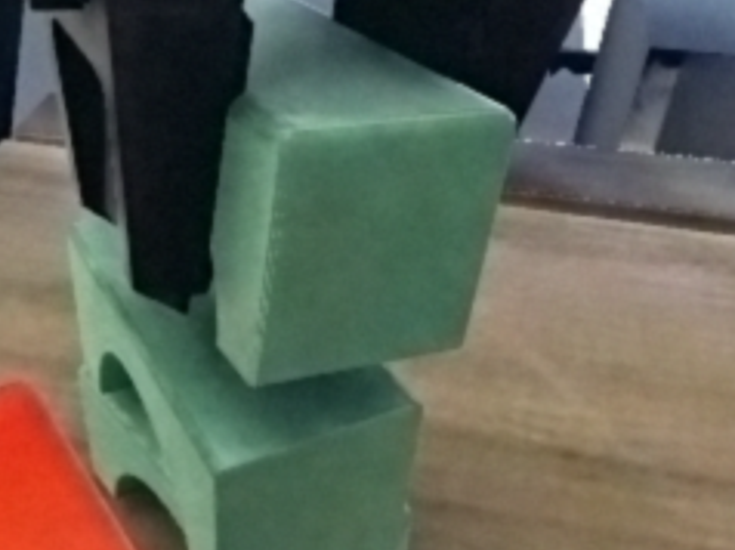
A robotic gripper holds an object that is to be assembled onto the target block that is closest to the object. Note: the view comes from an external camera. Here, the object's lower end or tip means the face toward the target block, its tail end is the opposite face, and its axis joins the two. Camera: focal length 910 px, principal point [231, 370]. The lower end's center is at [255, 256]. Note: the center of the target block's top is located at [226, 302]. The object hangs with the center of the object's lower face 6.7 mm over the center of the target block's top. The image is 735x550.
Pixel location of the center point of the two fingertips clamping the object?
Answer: [264, 242]

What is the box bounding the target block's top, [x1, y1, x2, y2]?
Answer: [68, 185, 425, 472]

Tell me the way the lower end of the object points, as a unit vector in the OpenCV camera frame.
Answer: [-0.06, 0.82, 0.56]

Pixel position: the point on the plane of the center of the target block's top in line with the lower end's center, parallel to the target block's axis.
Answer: [254, 295]

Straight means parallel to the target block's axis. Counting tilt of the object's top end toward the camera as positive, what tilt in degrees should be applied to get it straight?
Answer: 7°

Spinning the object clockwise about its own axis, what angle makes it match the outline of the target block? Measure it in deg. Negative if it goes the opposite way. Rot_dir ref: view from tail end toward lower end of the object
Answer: -1

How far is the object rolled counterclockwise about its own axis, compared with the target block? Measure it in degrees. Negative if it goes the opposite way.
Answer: -1

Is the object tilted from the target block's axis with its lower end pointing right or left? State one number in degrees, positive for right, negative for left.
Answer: -4
